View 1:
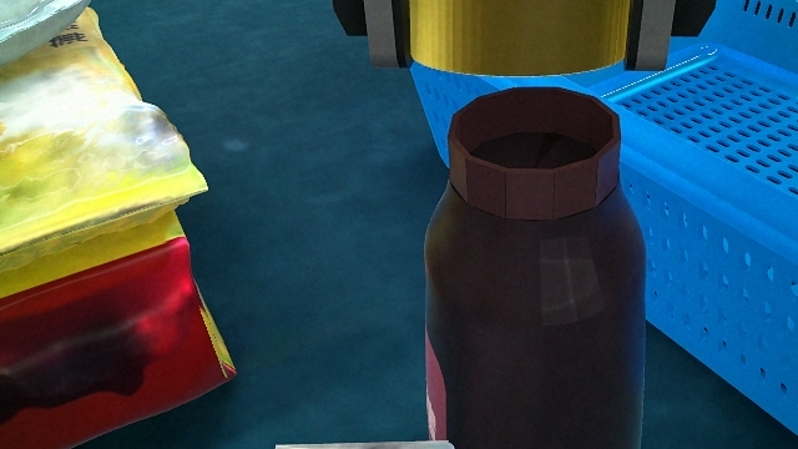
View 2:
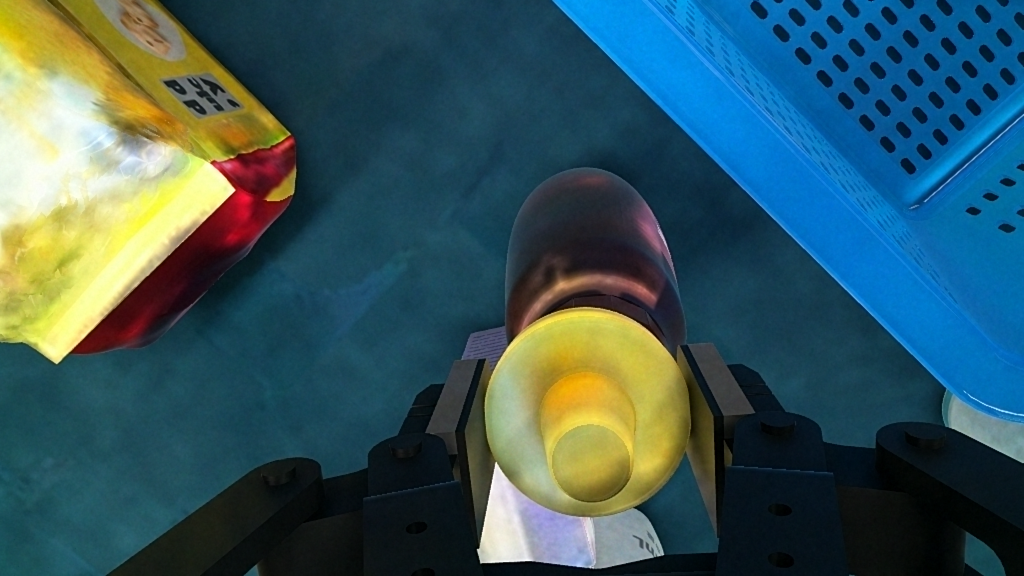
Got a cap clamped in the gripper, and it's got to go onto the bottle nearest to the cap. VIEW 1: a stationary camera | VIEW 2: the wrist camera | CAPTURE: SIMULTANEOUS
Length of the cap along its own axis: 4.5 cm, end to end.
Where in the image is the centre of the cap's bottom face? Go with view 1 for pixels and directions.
(516, 53)

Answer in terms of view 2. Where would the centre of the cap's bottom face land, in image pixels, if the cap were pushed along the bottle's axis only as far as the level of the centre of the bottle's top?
(584, 372)

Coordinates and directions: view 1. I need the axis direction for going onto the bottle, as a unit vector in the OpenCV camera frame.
[0.10, 0.79, 0.60]

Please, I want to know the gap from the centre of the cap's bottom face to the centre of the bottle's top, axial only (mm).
15 mm

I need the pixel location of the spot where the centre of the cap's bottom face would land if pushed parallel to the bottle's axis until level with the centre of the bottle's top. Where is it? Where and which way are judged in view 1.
(516, 121)

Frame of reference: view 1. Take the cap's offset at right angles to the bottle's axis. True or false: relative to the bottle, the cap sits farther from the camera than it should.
True

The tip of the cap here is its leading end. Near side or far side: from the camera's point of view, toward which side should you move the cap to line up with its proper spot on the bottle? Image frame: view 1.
Near side

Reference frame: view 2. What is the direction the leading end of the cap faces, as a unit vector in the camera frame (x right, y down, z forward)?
[0.08, -0.06, 1.00]

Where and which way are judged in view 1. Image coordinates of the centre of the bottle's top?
(533, 126)

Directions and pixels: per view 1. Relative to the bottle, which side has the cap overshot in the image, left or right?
Left

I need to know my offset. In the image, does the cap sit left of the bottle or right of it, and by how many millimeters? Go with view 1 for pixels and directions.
Left of it, 3 mm

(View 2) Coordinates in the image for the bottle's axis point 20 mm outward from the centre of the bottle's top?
(603, 419)

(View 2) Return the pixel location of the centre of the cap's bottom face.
(585, 401)

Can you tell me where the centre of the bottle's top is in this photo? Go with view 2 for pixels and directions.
(599, 379)

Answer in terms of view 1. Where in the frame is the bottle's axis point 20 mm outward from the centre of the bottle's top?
(534, 31)

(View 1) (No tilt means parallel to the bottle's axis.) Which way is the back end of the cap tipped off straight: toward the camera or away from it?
The back end is tipped away from the camera.

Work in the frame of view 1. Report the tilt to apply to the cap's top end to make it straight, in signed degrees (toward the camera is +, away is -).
+14°

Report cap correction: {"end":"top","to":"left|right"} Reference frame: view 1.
{"end":"top","to":"left"}

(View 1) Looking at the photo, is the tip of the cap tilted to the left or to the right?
To the left.

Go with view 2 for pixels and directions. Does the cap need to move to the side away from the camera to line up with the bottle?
Yes

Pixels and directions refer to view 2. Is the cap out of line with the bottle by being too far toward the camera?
Yes

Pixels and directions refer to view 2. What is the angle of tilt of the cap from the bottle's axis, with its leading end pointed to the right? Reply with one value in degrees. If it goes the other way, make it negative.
-1

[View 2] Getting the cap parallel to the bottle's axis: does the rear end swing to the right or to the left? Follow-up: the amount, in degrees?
left, 1 degree
